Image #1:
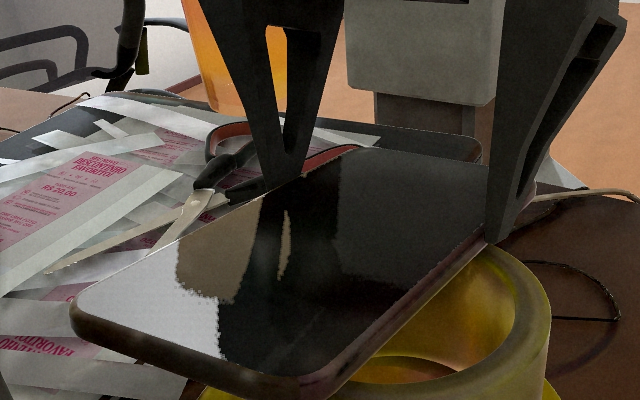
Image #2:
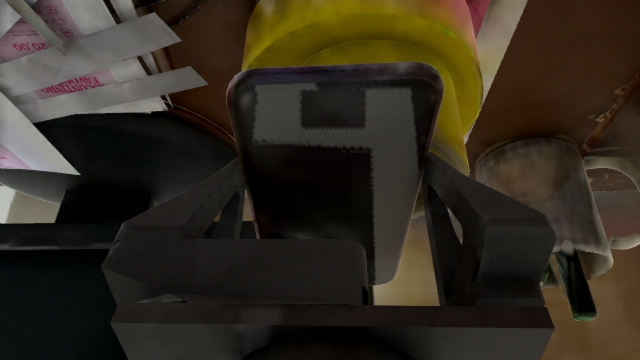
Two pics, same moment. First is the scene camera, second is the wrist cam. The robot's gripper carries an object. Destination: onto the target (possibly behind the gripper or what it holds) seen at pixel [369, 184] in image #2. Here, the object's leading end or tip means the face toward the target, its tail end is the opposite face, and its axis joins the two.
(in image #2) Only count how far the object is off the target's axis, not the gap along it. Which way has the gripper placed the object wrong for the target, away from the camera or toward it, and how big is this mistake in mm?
Toward the camera, 6.0 mm.

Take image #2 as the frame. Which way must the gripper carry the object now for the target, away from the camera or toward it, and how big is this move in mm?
Away from the camera, 6.0 mm.

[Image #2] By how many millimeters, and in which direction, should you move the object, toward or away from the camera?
6.0 mm away from the camera

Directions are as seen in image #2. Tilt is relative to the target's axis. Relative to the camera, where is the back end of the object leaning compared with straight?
Toward the camera

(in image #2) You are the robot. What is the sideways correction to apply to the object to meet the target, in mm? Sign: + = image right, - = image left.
+17.2 mm

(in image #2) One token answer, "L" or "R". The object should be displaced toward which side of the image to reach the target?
R

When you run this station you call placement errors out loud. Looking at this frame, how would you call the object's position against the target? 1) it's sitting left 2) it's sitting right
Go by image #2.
1
